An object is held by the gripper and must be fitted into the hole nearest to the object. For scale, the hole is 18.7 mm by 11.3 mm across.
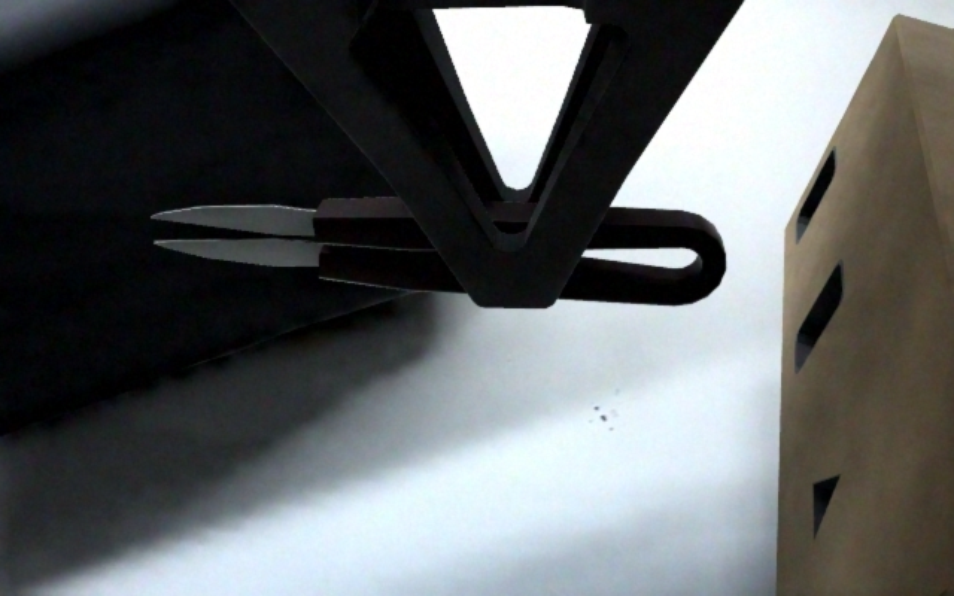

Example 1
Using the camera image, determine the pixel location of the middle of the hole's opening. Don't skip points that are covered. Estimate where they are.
[818, 317]
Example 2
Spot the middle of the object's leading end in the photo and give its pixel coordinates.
[724, 261]
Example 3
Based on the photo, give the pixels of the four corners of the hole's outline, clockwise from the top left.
[840, 259], [842, 298], [796, 374], [796, 334]
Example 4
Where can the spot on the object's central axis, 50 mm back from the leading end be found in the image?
[446, 245]
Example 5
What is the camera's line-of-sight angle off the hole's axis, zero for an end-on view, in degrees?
75°
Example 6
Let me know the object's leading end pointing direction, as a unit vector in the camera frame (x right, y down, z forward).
[0.99, 0.06, -0.10]
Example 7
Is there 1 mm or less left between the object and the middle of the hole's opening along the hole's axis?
No
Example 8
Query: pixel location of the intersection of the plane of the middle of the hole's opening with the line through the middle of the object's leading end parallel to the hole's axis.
[827, 293]
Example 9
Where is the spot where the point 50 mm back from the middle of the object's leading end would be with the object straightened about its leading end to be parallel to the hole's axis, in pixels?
[459, 178]
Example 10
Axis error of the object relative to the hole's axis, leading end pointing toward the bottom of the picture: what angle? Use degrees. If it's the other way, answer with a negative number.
-14
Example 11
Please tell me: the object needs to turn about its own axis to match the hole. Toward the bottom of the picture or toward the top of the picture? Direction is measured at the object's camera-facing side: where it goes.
Down
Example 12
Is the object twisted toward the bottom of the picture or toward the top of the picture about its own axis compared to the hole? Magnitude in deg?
Up, 7°
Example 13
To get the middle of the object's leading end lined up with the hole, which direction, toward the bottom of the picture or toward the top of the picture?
Down
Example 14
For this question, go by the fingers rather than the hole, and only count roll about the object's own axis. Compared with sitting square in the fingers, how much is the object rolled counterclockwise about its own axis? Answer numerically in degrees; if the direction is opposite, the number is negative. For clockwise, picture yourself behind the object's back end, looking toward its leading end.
6
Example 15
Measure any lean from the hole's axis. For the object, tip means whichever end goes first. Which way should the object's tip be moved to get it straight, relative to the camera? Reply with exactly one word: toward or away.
toward
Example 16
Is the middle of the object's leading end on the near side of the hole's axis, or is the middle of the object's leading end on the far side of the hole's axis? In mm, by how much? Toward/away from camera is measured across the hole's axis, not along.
Near side, 0.6 mm
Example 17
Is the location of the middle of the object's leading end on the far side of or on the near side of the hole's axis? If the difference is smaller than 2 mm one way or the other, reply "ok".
ok
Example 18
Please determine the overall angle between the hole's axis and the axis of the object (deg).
14°
